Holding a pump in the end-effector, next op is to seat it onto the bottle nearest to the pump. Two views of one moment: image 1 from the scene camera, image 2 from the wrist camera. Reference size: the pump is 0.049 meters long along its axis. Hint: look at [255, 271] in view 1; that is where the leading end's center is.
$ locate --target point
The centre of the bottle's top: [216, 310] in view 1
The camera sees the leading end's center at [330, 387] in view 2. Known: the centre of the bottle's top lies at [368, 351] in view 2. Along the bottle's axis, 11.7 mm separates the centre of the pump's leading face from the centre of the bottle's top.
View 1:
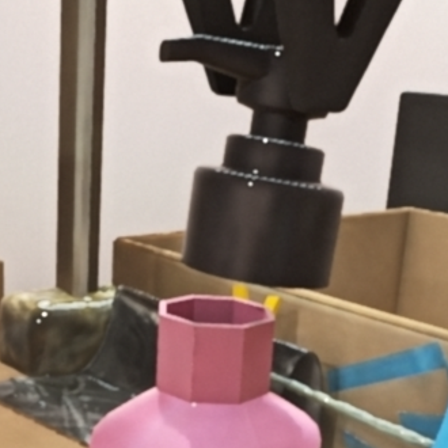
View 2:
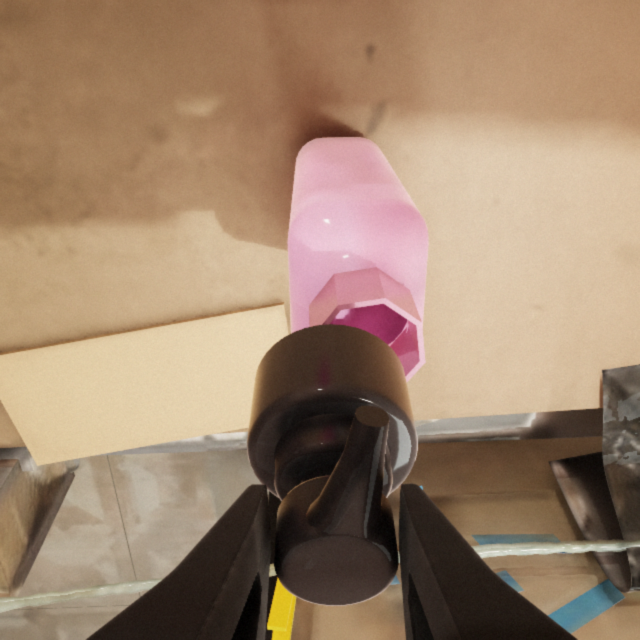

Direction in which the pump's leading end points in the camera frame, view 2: [-0.01, -0.54, 0.84]

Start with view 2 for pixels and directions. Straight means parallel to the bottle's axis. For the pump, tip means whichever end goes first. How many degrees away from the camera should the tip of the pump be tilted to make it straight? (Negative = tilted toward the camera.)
5°

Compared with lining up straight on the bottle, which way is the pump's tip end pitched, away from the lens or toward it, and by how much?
Toward the lens, 5°
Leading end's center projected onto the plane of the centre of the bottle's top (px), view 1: [252, 319]
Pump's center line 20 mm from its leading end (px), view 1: [269, 186]
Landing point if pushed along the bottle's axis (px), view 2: [328, 361]
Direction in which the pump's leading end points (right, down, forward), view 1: [-0.17, 0.95, 0.25]

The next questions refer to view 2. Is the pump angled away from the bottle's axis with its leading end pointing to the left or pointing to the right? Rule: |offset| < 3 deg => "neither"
neither

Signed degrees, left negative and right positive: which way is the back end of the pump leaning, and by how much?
-2°
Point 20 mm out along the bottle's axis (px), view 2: [376, 396]
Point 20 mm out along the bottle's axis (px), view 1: [222, 229]
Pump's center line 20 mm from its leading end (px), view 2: [332, 448]

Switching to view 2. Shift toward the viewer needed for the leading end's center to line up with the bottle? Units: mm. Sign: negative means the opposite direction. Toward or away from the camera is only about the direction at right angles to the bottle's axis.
1.6

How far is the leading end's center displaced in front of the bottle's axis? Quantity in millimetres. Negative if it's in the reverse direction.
-1.6

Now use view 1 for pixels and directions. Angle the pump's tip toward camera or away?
away

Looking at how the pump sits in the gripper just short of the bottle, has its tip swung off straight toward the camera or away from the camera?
Its tip has swung 3° toward the camera.
